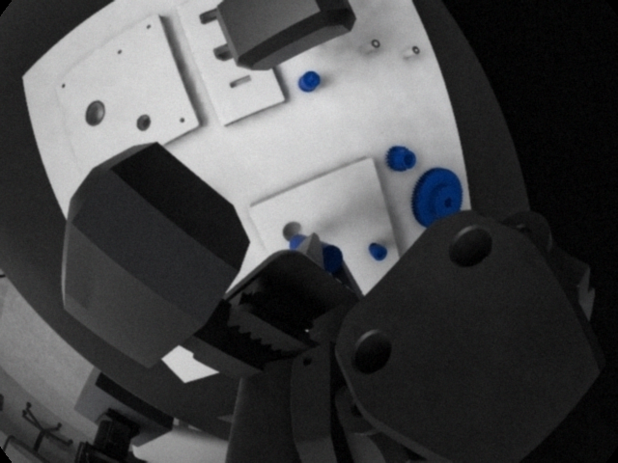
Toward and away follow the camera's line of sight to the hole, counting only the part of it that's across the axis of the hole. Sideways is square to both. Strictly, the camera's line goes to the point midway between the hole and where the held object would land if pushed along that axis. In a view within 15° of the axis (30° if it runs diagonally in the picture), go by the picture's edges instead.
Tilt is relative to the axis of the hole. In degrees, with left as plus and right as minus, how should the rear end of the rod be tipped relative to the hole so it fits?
+13°

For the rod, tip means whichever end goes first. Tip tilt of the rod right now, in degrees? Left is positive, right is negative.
+13°

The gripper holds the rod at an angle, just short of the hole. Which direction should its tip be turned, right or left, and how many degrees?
Right, 13 degrees

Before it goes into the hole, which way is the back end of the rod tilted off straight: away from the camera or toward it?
The back end is tilted 5° toward the camera.

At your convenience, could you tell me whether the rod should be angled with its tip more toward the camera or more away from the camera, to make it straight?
Toward

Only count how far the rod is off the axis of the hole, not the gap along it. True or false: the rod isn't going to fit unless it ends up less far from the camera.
True

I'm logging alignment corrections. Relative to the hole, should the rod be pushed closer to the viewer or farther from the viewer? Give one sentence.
It should be pushed closer to the viewer.

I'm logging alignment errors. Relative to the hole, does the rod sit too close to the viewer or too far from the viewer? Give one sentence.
It sits too far from the viewer.
